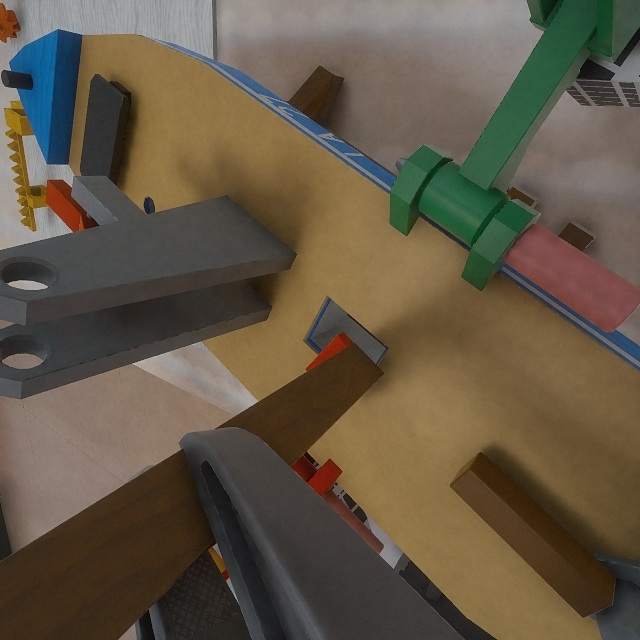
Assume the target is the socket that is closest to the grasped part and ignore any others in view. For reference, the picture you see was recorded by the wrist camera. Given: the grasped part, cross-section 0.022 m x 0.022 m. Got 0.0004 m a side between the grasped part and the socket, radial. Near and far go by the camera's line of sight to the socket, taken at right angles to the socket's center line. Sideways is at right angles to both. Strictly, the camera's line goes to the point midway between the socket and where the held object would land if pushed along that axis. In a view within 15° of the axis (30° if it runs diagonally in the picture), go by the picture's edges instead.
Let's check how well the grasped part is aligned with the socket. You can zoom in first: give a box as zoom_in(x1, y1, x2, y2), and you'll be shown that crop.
zoom_in(140, 200, 460, 520)
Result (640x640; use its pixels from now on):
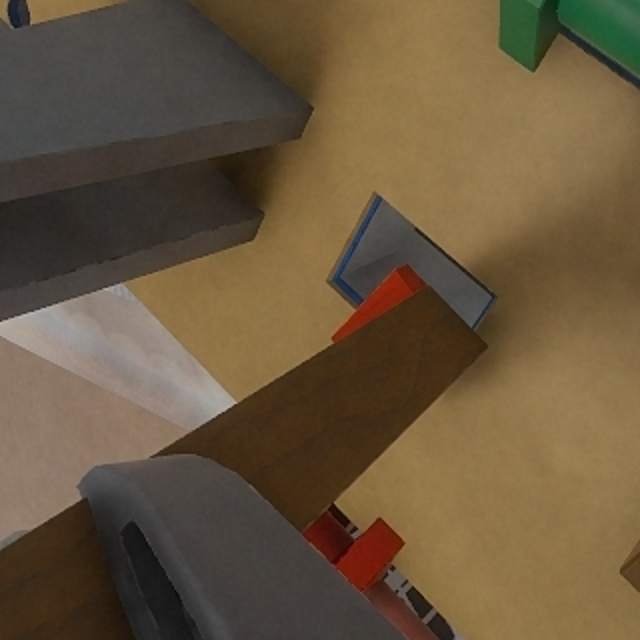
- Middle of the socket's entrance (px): (406, 288)
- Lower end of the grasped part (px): (412, 338)
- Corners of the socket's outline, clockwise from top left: (374, 192), (496, 297), (437, 384), (326, 281)
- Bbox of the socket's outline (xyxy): [326, 192, 496, 384]
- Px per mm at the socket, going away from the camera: 4.0
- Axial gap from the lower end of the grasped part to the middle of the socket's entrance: 4.3 mm
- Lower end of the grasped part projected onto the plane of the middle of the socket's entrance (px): (424, 331)
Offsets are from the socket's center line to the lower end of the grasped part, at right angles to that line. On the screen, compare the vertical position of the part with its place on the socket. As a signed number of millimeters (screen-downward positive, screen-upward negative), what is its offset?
+8.9 mm
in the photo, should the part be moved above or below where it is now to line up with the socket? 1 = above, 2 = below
1
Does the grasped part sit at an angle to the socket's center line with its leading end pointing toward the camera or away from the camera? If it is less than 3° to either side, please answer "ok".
Away
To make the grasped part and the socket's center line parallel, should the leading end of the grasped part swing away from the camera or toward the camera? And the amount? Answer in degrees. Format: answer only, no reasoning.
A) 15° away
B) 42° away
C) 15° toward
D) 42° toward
C
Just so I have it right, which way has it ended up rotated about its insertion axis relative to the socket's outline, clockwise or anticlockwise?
Clockwise
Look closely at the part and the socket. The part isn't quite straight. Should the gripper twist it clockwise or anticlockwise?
anticlockwise
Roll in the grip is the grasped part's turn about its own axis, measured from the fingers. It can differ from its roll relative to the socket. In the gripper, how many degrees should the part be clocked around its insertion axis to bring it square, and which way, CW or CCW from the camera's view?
7° CCW
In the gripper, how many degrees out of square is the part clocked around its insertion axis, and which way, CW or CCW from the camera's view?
7° CW
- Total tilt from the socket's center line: 15°
